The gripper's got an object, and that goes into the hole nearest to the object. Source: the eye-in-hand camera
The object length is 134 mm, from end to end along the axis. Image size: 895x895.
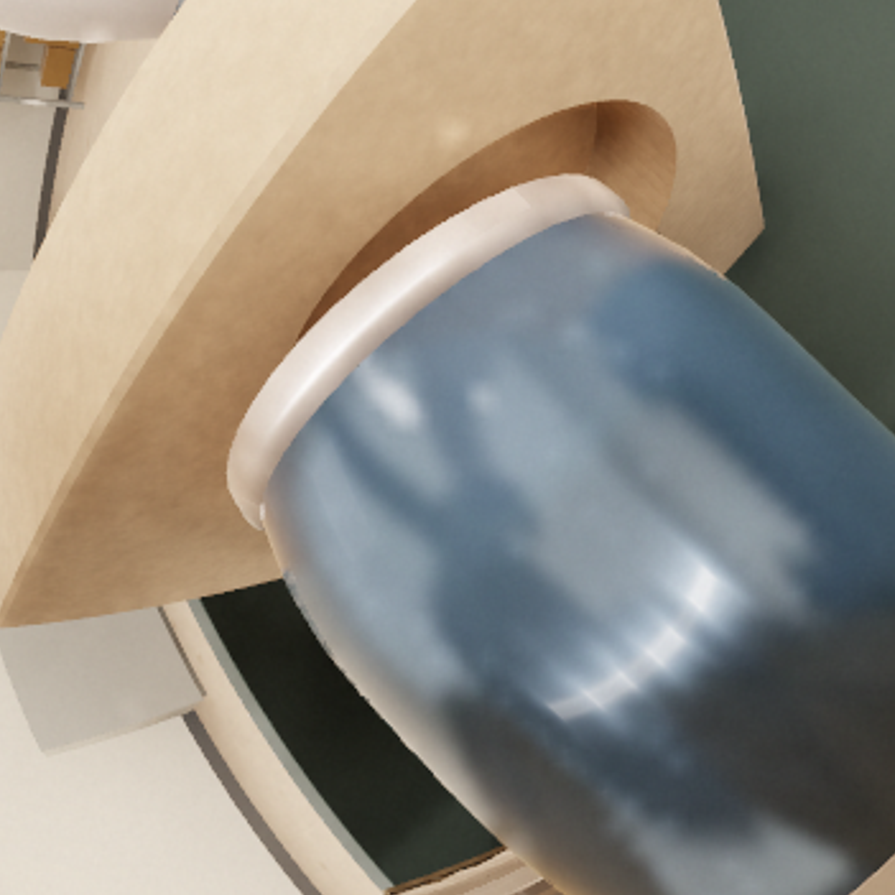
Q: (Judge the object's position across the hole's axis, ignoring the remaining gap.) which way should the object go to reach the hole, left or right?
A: right
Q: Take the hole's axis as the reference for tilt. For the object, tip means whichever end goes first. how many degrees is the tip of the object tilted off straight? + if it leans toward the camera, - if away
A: +3°
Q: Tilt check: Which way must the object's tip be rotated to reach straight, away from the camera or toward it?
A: The tip must be rotated 3° away from the camera.
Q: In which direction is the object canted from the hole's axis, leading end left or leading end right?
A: Left
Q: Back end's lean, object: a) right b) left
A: a
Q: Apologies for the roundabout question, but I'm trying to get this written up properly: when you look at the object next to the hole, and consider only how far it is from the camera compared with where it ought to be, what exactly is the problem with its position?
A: It's too close to the camera
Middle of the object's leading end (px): (441, 368)
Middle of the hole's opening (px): (504, 310)
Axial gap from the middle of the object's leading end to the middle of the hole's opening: 0.0021 m
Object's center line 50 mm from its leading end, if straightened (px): (751, 731)
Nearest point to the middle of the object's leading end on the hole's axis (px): (515, 323)
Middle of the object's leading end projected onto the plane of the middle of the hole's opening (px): (431, 354)
